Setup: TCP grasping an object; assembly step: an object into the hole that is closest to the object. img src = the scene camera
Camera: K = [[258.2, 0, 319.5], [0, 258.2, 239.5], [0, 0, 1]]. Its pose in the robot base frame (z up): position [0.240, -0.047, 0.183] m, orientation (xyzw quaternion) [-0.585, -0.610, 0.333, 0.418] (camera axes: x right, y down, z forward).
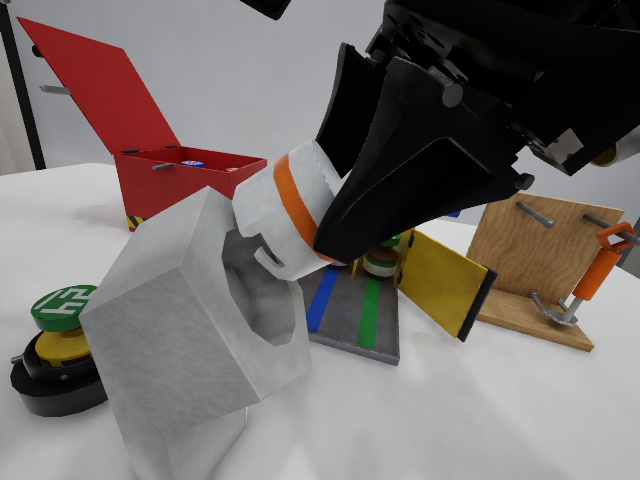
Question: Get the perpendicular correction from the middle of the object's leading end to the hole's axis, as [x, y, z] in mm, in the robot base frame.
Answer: [29.4, 7.7, -11.4]
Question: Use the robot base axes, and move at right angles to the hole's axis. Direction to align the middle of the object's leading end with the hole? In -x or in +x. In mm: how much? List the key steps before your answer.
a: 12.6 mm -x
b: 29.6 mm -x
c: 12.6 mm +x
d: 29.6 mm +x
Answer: Move down in the image ≈ 23.9 mm, along [0.38, 0.52, -0.77]
Move away from the camera ≈ -22.1 mm, along [-0.93, 0.21, -0.31]
x: 23.9 × 0.38 + -22.1 × -0.93 = 29.6 mm
Answer: d
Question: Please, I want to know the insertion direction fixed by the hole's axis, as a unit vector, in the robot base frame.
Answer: [0.00, -0.83, -0.56]
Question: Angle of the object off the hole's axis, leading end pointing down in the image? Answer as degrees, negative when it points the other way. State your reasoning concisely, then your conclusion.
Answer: Leading end at (270, 231)
30 mm back along its center line: (313, 208)
If it were straight, that would be at (315, 209)
The difference has a component of 1.6 px up in the image
At about 1.76 px/mm, that's 1.6 / 1.76 = 0.9 mm
Its rear end leans asin(0.9 / 30) = 2° that way, so its leading end points down in the image
Answer: 2
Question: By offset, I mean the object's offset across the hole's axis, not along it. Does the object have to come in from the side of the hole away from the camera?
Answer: Yes
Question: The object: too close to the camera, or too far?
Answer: Too far
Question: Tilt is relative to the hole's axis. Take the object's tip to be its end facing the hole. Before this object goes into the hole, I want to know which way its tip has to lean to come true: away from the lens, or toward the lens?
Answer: Toward the lens
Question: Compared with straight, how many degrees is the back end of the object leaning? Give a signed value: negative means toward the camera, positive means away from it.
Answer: -6°
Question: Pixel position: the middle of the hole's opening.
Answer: (264, 282)
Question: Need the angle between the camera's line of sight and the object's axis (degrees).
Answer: 66
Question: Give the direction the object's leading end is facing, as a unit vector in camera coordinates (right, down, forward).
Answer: [-0.86, 0.44, 0.27]
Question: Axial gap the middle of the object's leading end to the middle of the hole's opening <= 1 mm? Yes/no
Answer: No
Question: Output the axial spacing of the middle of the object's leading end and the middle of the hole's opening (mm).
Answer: 7.5
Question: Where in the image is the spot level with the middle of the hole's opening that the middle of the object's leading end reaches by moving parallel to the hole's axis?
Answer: (259, 237)
